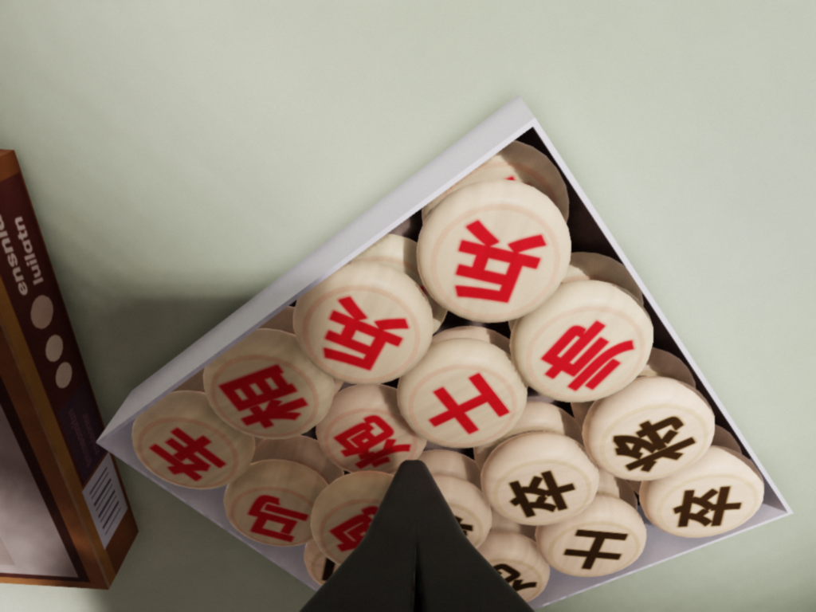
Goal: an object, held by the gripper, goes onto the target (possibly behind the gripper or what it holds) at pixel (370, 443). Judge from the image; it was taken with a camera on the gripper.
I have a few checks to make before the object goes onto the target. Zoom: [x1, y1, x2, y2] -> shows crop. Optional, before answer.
[250, 380, 460, 590]
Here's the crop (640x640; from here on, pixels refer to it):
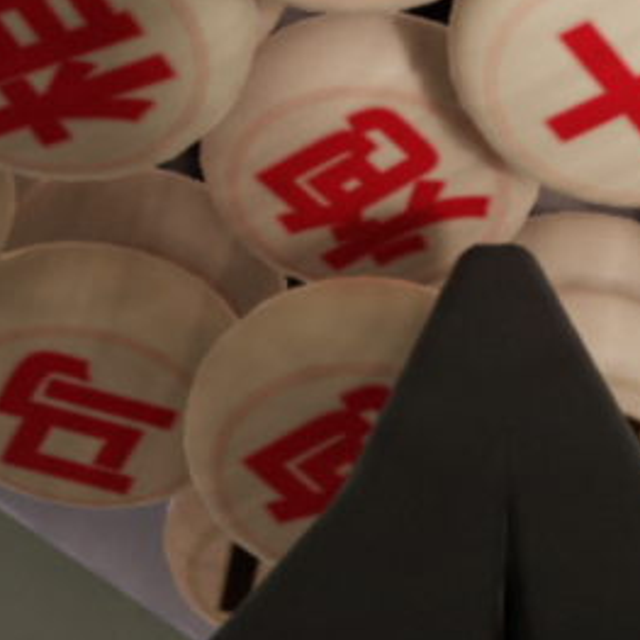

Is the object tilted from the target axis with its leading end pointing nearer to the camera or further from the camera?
Further

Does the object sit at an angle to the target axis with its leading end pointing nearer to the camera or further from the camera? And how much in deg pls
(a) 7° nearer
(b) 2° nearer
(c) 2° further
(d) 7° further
d

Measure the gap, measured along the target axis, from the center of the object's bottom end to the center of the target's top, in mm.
9

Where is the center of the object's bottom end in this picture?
x=371, y=393

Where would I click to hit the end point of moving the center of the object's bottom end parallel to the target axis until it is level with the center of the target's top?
x=380, y=302

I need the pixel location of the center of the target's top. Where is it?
x=367, y=194

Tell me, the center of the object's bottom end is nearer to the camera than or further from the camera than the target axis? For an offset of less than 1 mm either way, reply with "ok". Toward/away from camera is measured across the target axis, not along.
Further

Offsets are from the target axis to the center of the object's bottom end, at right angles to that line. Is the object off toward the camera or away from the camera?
away from the camera

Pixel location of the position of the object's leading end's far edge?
x=357, y=511

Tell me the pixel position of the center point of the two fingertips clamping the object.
x=494, y=316
